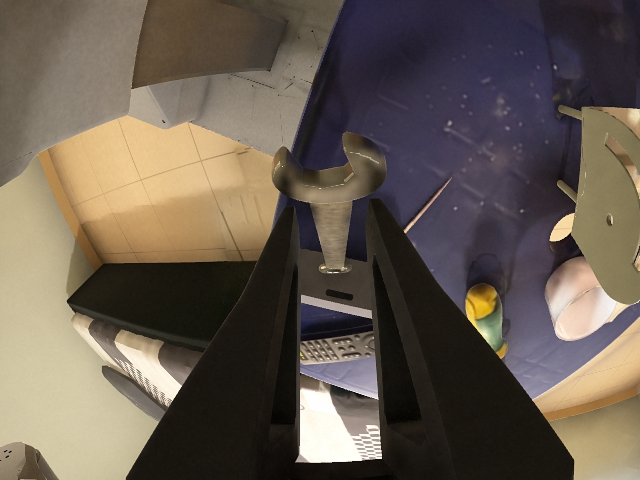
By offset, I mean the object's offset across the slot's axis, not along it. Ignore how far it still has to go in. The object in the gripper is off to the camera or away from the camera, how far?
Away from the camera, 4.8 mm.

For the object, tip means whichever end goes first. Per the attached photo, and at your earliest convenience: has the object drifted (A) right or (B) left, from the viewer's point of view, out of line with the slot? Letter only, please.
B

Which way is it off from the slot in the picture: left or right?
Left

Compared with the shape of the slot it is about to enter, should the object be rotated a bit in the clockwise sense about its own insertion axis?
Yes

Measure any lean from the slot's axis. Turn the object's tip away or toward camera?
toward

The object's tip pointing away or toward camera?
away

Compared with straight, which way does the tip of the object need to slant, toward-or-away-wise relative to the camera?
Toward the camera
